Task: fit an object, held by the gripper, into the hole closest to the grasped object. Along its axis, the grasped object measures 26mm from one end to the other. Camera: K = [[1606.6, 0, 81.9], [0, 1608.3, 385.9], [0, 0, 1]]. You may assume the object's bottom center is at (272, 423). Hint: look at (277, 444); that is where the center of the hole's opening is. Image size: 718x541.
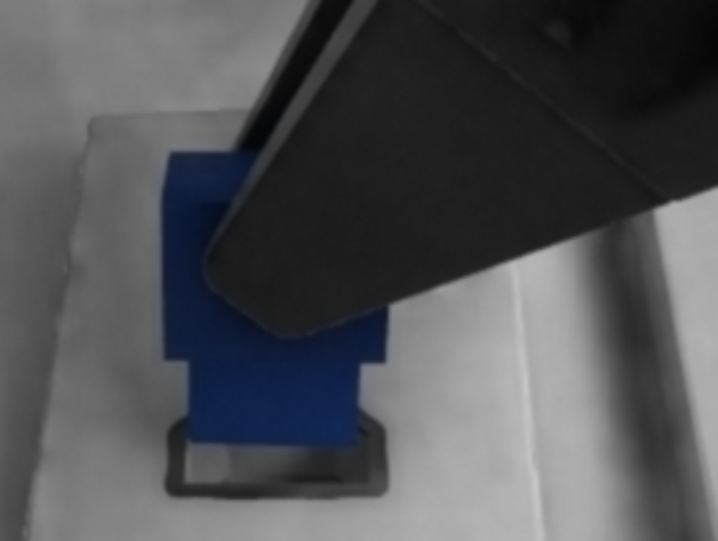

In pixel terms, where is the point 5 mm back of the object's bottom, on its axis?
(273, 380)
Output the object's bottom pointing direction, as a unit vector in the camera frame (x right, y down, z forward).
[0.04, 0.87, 0.49]
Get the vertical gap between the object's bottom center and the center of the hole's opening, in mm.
3.2
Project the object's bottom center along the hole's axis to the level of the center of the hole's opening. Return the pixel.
(274, 444)
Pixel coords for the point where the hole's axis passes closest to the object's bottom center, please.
(275, 424)
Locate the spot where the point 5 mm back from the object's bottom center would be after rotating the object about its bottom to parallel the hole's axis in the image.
(270, 390)
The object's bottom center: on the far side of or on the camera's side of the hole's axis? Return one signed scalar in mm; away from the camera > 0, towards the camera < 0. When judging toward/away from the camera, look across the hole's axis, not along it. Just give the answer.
0.0
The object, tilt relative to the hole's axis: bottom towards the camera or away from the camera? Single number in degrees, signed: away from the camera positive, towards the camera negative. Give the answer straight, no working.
-19
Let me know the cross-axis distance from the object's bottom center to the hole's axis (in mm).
0.3
